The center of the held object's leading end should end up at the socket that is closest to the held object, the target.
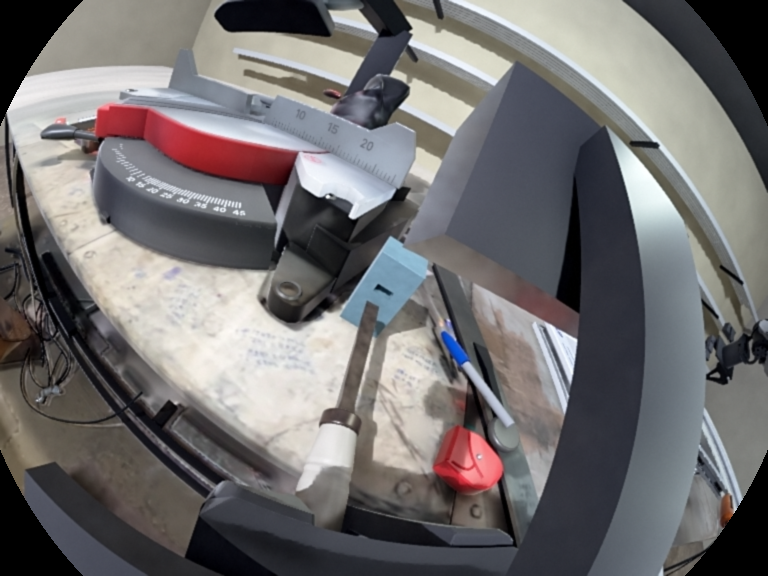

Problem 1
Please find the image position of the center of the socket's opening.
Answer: [383, 292]
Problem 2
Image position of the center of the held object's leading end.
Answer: [373, 303]
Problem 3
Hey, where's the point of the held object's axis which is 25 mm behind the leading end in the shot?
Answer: [366, 328]
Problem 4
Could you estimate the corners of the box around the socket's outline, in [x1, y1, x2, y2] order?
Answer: [372, 283, 394, 300]
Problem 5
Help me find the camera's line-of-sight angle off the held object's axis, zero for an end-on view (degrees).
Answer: 41
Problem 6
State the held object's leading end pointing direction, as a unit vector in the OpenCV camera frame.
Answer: [0.15, -0.60, 0.79]
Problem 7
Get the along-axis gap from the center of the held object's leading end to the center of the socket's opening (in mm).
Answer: 18
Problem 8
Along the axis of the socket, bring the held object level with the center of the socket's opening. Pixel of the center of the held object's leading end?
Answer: [378, 290]
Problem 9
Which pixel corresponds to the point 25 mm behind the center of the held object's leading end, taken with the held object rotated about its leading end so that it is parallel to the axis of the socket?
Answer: [364, 325]
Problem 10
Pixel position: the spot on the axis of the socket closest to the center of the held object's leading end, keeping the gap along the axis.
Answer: [378, 305]
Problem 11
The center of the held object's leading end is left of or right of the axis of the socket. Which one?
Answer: left
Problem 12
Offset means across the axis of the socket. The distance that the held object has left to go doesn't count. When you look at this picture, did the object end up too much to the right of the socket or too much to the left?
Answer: left
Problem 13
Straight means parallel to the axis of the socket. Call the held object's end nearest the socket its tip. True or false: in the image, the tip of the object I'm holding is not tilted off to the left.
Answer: False
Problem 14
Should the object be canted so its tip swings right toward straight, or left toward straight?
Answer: Right
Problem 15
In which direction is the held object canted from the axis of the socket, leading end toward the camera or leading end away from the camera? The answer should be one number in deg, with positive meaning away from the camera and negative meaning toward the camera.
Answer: -5
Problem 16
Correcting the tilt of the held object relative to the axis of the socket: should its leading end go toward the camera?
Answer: no
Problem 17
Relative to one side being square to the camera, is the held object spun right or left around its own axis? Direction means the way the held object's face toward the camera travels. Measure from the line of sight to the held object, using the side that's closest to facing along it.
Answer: right
